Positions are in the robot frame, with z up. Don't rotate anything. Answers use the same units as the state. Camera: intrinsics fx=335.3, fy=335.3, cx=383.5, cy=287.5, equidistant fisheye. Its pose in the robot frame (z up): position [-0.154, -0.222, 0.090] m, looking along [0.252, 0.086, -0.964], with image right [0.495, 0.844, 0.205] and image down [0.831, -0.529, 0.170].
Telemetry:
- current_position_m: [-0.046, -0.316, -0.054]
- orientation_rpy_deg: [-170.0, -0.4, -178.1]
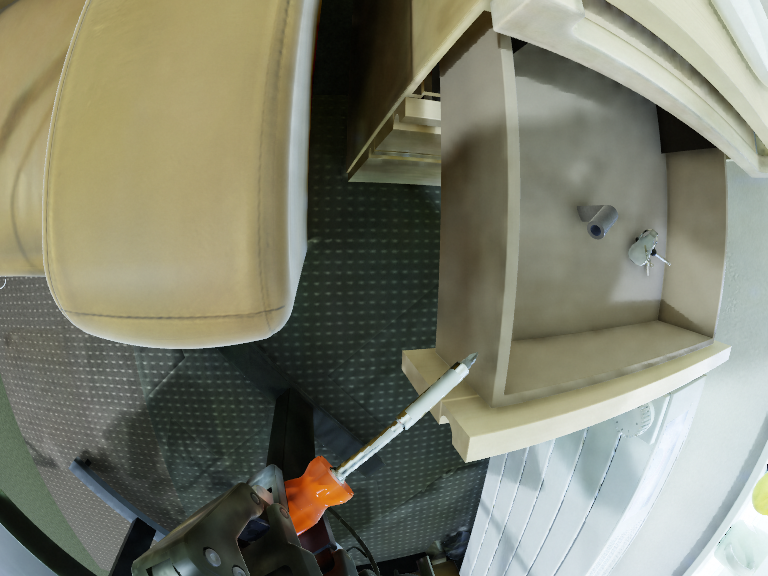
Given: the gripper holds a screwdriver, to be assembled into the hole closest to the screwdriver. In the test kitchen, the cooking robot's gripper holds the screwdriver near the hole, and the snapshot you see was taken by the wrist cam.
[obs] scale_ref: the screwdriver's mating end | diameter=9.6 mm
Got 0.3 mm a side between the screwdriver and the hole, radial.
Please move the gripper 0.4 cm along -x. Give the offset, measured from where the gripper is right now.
[-0.004, 0.000, 0.000]
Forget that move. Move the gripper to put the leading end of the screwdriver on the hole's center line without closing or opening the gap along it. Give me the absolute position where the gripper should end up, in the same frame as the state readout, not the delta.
[-0.045, -0.316, -0.056]
